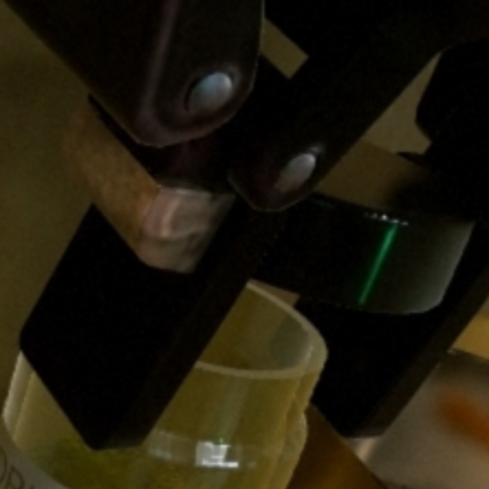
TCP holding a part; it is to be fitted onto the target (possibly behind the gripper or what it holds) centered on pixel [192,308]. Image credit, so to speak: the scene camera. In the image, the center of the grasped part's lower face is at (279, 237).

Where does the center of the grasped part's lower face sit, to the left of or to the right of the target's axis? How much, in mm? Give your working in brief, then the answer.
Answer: Lower end at (279, 237), target at (192, 308)
Gap along the axis ≈ 13.5 mm
Pushed straight on, it lands at (245, 327)
Its miss has a component of 56.5 px to the right
Scale that way ≈ 7.38 px/mm
Offset = 56.5 / 7.38 = 7.7 mm
Answer: Right, 7.7 mm
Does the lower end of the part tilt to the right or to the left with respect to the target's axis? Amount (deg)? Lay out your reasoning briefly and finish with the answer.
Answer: Lower end at (279, 237)
10 mm back along its center line: (306, 166)
If it were straight, that would be at (305, 166)
The difference has a component of 1.2 px to the right
At about 7.87 px/mm, that's 1.2 / 7.87 = 0.2 mm
Its back end leans asin(0.2 / 10) = 1° that way, so its lower end points to the left
Answer: Left, 1°
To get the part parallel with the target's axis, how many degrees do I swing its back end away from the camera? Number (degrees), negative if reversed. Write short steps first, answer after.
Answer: Lower end at (279, 237)
10 mm back along its center line: (306, 166)
If it were straight, that would be at (305, 166)
The difference has a component of 0.6 px further from the camera
At about 1.86 px/mm, that's 0.6 / 1.86 = 0.3 mm
Its back end leans asin(0.3 / 10) = 2° that way, so its lower end points nearer to the camera
Answer: -2
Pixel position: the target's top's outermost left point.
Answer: (59, 261)
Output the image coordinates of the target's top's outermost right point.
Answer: (327, 356)
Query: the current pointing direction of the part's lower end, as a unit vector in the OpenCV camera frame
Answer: [-0.28, 0.87, 0.41]
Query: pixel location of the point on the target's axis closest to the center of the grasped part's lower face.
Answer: (223, 218)
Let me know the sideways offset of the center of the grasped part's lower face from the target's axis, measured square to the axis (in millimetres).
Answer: 7.7 mm
